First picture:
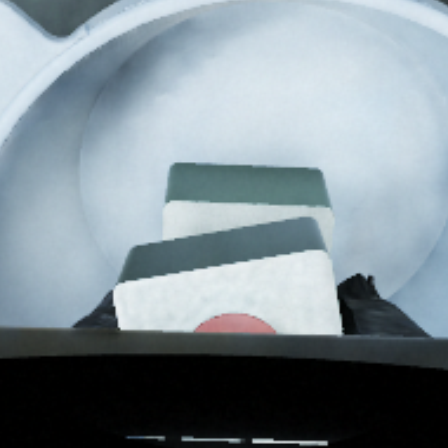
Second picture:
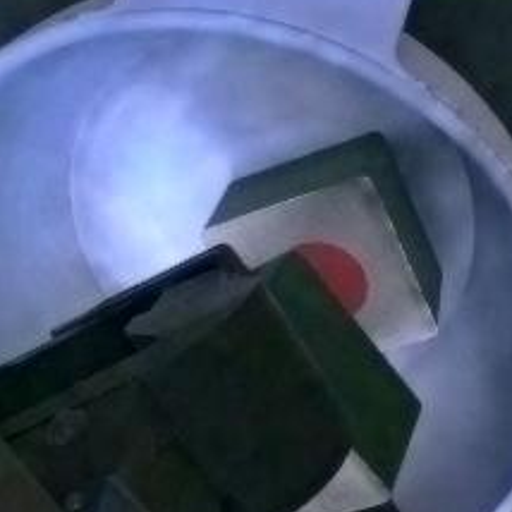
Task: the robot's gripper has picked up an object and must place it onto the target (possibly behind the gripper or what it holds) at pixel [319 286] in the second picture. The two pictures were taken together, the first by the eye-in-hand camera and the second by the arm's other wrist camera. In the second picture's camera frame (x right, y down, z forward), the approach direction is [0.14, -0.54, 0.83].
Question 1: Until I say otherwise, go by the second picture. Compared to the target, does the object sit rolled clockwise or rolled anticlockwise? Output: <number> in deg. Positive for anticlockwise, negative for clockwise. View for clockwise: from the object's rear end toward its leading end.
13
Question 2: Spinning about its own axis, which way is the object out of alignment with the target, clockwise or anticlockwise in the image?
It's out anticlockwise.
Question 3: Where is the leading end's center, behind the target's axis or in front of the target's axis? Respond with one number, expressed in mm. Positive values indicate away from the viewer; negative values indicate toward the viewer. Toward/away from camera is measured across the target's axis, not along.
4.1
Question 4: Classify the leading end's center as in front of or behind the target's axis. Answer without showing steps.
behind
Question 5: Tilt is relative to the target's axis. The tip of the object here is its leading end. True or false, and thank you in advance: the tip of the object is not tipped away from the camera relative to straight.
True
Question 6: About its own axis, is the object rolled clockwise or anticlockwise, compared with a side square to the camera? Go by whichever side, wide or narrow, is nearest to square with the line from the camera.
clockwise
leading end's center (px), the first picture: (237, 315)
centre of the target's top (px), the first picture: (245, 279)
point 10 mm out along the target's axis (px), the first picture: (246, 303)
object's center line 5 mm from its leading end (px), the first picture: (237, 325)
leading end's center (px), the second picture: (288, 361)
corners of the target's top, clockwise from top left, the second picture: (194, 232), (368, 173), (441, 337), (277, 382)
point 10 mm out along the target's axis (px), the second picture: (310, 314)
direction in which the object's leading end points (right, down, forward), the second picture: [0.30, -0.60, 0.75]
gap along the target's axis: 20.3 mm
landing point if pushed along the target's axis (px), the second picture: (308, 301)
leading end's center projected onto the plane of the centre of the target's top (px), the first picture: (235, 264)
